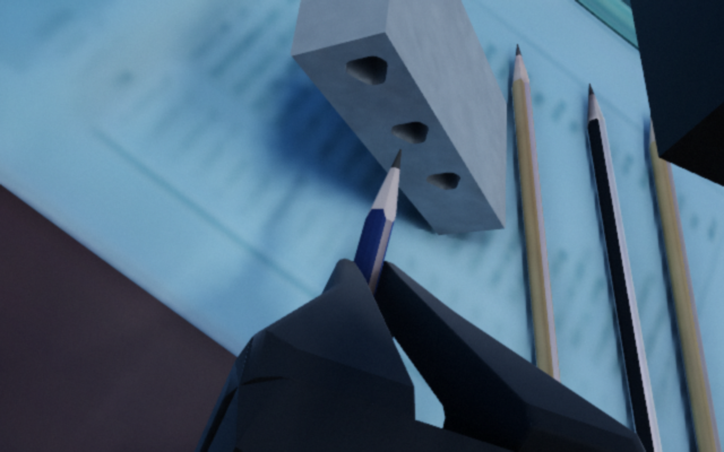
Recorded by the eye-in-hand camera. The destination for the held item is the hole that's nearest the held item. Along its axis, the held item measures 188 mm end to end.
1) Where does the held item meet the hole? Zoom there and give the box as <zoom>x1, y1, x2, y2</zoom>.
<zoom>310, 90, 500, 280</zoom>
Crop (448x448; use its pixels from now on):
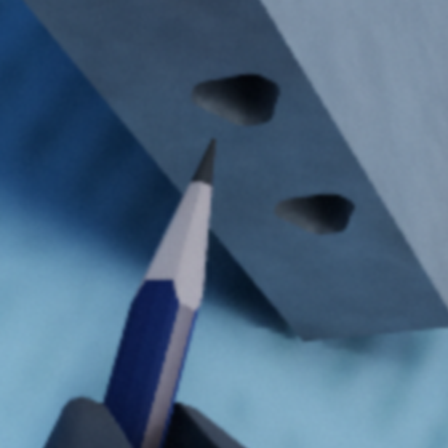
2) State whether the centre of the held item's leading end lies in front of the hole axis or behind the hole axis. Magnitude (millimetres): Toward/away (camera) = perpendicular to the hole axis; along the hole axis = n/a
1.5 mm behind
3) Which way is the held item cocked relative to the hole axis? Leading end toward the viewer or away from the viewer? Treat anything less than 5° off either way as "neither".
neither
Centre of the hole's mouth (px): [238, 99]
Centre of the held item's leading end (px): [213, 139]
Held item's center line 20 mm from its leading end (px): [168, 307]
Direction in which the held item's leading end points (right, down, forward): [0.25, -0.88, 0.40]
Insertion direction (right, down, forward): [0.11, -0.90, 0.42]
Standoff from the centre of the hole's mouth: 4.3 mm
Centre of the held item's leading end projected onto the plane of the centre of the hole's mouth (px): [217, 105]
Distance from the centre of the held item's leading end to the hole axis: 2.6 mm
